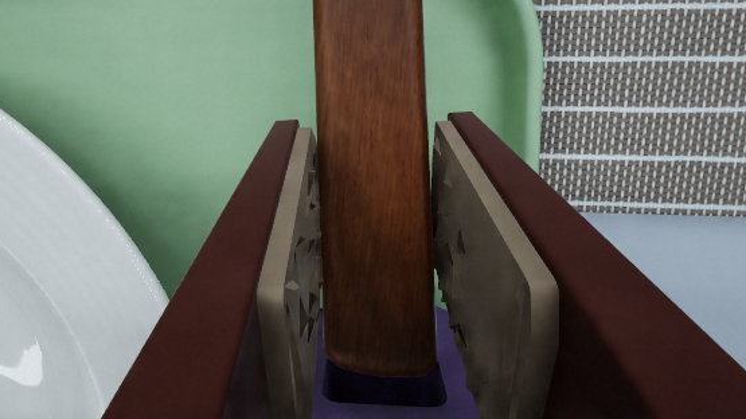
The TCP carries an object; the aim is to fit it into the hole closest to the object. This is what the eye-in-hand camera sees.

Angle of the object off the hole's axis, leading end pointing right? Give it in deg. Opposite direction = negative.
+1
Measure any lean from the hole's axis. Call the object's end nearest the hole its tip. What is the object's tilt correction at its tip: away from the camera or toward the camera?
The tip needs 2° away from the camera.
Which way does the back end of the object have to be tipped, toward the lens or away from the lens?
Toward the lens
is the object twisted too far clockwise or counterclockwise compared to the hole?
clockwise
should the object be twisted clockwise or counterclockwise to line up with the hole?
counterclockwise
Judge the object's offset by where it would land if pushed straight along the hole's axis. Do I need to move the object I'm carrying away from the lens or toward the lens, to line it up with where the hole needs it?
I need to move it away from the lens.
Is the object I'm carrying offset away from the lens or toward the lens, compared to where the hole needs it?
It's offset toward the lens.
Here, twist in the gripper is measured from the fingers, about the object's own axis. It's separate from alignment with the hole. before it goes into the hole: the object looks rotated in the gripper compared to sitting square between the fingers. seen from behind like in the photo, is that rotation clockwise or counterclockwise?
clockwise
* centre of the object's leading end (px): (382, 364)
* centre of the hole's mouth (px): (382, 376)
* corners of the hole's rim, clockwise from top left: (328, 351), (439, 355), (449, 408), (316, 401)
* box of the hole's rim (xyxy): [316, 351, 449, 408]
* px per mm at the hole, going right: 5.2
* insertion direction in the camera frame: [0.05, 0.98, 0.17]
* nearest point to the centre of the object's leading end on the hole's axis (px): (380, 317)
